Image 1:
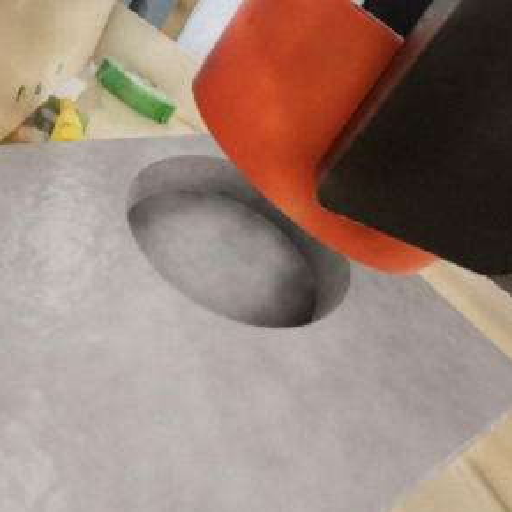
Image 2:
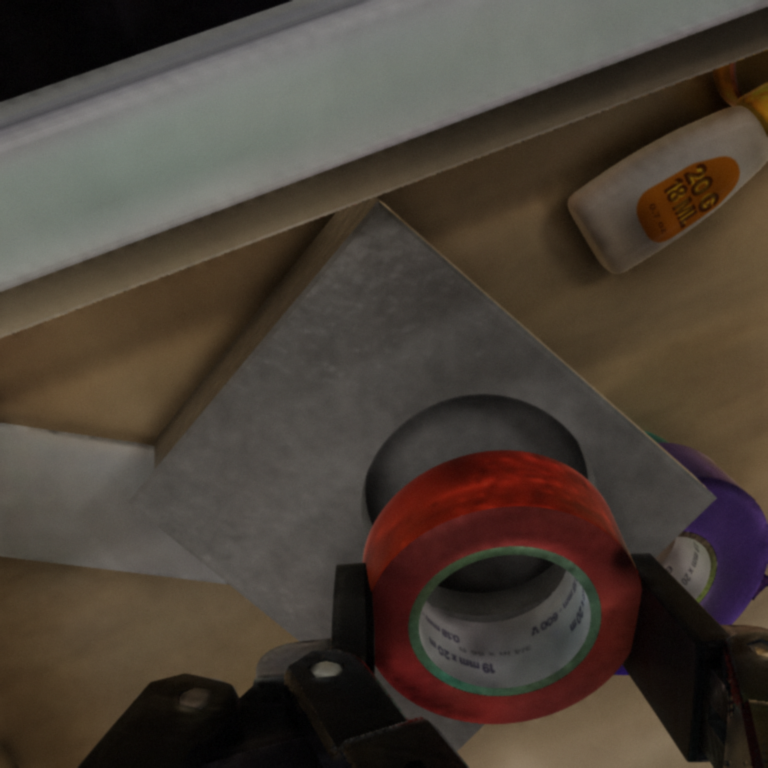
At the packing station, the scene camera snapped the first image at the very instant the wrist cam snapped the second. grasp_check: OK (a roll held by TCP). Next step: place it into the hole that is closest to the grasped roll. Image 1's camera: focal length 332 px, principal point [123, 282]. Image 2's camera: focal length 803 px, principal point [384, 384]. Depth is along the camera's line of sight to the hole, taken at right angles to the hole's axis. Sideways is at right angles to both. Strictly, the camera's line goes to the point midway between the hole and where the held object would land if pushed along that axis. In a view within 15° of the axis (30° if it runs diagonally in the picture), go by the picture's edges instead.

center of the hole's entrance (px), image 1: [238, 224]
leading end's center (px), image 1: [307, 161]
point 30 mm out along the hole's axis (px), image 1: [325, 87]
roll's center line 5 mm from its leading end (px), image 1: [330, 138]
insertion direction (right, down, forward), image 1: [-0.19, 0.59, 0.78]
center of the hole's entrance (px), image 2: [478, 508]
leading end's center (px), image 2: [490, 560]
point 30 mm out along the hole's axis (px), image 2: [486, 562]
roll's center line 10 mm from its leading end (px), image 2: [498, 591]
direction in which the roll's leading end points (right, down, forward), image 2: [-0.04, -0.40, 0.91]
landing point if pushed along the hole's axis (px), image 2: [484, 527]
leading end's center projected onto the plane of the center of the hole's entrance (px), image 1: [258, 229]
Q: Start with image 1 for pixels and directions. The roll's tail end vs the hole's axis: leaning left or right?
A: right
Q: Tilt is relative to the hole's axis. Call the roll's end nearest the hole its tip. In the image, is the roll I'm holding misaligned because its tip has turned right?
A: No
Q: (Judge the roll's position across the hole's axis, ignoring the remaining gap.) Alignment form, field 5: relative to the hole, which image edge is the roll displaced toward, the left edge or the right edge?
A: Right edge
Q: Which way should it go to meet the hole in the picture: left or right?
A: Left
